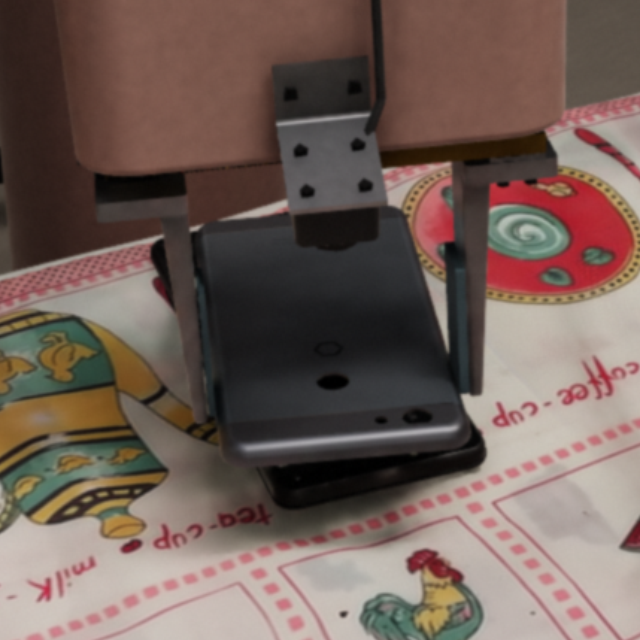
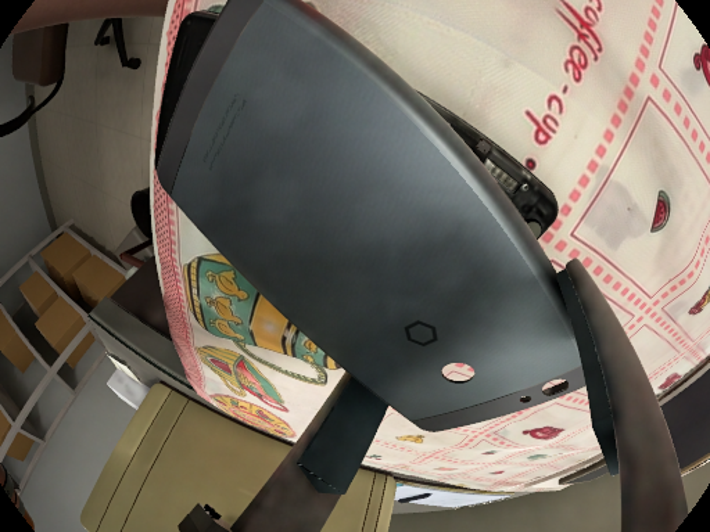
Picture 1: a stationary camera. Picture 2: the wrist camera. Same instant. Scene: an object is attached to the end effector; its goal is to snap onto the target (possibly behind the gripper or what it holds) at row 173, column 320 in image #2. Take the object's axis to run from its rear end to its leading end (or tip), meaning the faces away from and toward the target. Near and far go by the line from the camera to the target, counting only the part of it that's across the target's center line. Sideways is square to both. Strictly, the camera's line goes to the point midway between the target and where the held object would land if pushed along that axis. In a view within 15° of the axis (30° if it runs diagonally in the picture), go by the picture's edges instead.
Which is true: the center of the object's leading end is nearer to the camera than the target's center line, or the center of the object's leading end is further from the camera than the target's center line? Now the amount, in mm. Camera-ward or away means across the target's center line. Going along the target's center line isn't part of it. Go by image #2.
Further, 4.5 mm
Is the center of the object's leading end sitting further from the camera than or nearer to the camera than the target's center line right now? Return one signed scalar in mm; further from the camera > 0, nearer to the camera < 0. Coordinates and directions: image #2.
4.5
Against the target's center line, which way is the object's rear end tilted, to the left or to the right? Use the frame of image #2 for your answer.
Left
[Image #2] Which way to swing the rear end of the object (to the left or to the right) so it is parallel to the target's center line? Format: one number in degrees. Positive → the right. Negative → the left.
8.2
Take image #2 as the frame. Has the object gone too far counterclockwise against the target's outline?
No
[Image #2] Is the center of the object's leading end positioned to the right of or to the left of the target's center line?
Right
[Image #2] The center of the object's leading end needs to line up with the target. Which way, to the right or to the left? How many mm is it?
Left, 25.8 mm
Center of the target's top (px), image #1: x=307, y=336
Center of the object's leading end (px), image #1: x=321, y=331
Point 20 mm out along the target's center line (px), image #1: x=307, y=290
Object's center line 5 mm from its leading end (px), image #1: x=320, y=318
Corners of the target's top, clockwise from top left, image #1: x=145, y=238, x=330, y=199, x=492, y=447, x=280, y=497
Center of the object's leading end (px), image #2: x=371, y=262
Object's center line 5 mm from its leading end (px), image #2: x=365, y=272
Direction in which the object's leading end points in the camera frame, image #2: [0.34, -0.52, 0.78]
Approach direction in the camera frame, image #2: [0.22, -0.59, 0.78]
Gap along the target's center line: 22.6 mm
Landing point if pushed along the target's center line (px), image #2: x=382, y=223
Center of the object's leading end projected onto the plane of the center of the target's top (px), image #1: x=320, y=384
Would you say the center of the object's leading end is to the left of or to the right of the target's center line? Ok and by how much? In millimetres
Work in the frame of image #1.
Right, 4.6 mm
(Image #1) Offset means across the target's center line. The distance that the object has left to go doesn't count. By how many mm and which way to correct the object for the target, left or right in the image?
4.6 mm left
